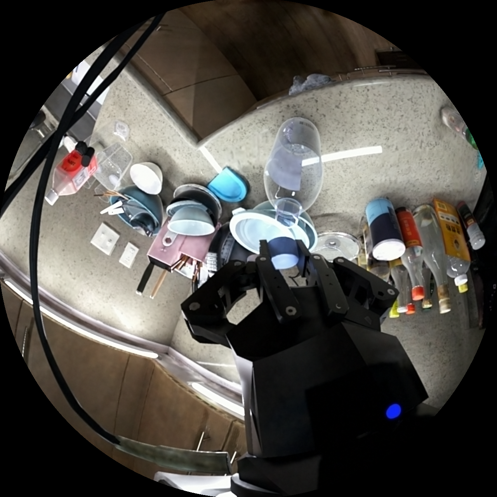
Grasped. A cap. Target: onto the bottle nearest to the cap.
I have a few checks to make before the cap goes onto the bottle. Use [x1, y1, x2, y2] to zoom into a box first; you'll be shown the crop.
[220, 180, 320, 280]
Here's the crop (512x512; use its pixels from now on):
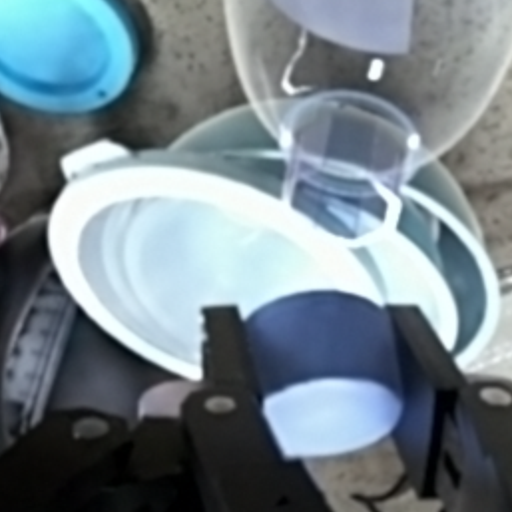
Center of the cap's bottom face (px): [313, 335]
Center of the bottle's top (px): [339, 207]
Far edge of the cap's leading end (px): [306, 377]
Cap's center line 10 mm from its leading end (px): [319, 380]
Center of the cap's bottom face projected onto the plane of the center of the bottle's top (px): [333, 232]
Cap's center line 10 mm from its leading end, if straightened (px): [304, 380]

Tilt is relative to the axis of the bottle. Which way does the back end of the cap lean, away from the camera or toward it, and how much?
Toward the camera, 3 degrees.

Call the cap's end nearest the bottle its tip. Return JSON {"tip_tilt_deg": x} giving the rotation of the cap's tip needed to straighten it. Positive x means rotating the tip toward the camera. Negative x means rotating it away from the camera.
{"tip_tilt_deg": 3}

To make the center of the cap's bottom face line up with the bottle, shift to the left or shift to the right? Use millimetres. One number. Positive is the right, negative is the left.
0.2

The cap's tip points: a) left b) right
a

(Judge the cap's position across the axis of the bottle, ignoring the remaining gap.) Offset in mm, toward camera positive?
-8.1 mm

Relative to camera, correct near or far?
Near
